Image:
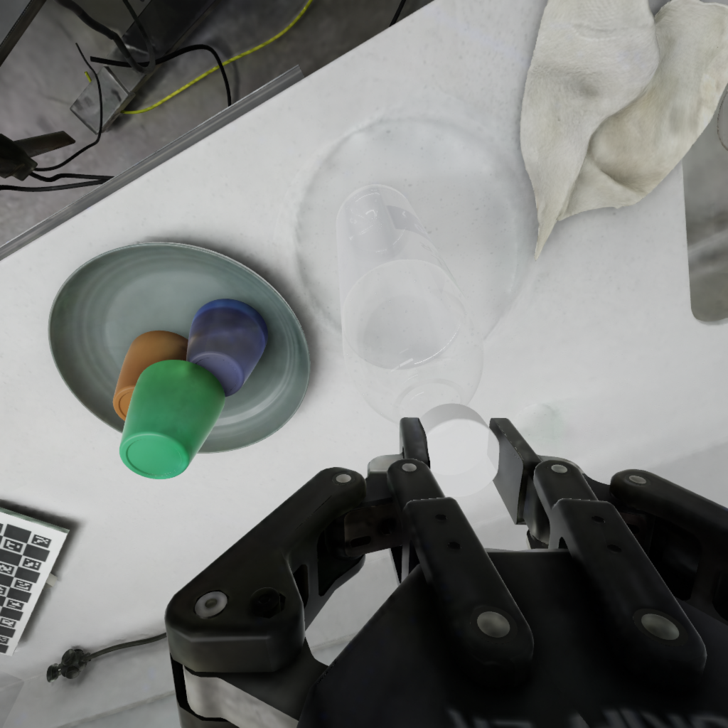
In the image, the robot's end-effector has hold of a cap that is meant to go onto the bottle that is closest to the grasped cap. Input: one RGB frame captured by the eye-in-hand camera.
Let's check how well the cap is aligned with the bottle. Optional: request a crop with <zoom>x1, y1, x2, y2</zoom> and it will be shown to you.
<zoom>310, 330, 500, 520</zoom>
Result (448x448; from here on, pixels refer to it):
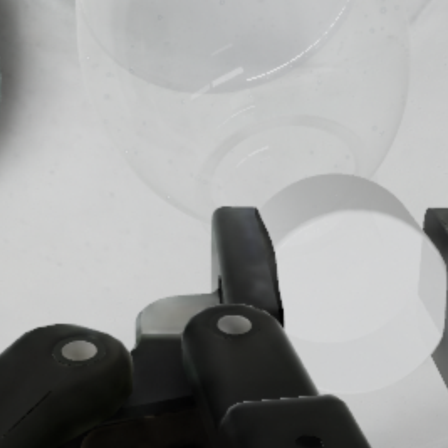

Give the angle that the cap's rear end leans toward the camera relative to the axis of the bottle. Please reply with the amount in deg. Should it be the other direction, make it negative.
22

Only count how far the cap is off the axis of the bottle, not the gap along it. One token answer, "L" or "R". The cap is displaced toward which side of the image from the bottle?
R
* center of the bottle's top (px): [286, 194]
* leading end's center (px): [331, 259]
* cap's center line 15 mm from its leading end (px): [349, 297]
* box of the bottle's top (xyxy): [195, 120, 377, 261]
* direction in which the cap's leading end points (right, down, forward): [0.01, -0.21, 0.98]
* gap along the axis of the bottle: 18.8 mm
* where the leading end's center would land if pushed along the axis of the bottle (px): [307, 186]
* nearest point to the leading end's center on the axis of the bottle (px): [308, 268]
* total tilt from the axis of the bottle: 22°
